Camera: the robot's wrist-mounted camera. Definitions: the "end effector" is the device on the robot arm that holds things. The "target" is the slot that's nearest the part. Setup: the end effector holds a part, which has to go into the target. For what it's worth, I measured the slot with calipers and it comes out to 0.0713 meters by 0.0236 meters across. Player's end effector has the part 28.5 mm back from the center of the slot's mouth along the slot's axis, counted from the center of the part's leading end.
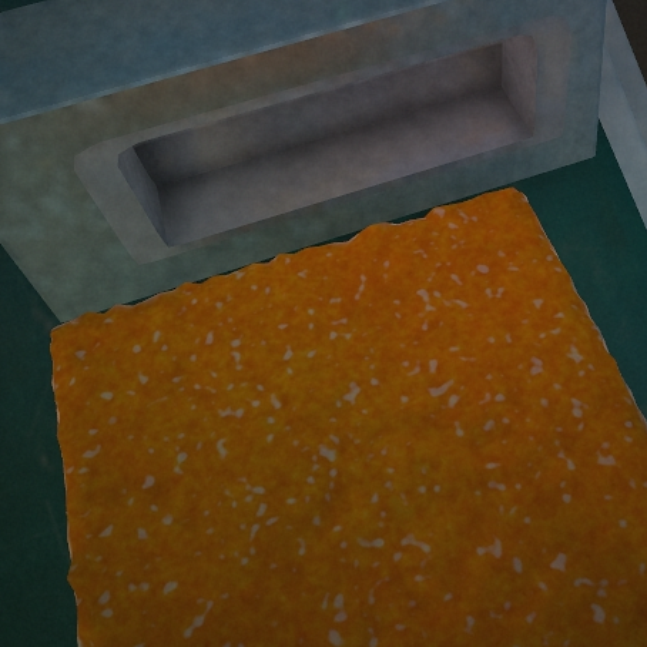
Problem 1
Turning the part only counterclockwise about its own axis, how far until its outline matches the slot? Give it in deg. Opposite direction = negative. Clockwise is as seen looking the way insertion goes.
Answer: 1

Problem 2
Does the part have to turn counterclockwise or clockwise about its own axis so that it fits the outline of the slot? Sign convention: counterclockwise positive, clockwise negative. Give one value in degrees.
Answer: 1

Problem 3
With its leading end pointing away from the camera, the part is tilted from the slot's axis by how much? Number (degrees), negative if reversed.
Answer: -3

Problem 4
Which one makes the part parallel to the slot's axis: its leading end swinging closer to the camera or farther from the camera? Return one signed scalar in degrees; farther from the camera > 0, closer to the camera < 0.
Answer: 3
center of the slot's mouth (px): [344, 142]
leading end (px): [306, 288]
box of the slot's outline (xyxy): [110, 28, 536, 249]
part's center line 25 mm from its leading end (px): [351, 431]
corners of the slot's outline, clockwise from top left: [110, 150], [536, 28], [536, 136], [163, 249]
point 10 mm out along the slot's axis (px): [360, 180]
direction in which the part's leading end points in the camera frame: [-0.33, -0.78, 0.54]
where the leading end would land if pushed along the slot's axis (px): [267, 164]
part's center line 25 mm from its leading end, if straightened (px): [350, 425]
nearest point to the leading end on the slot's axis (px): [393, 261]
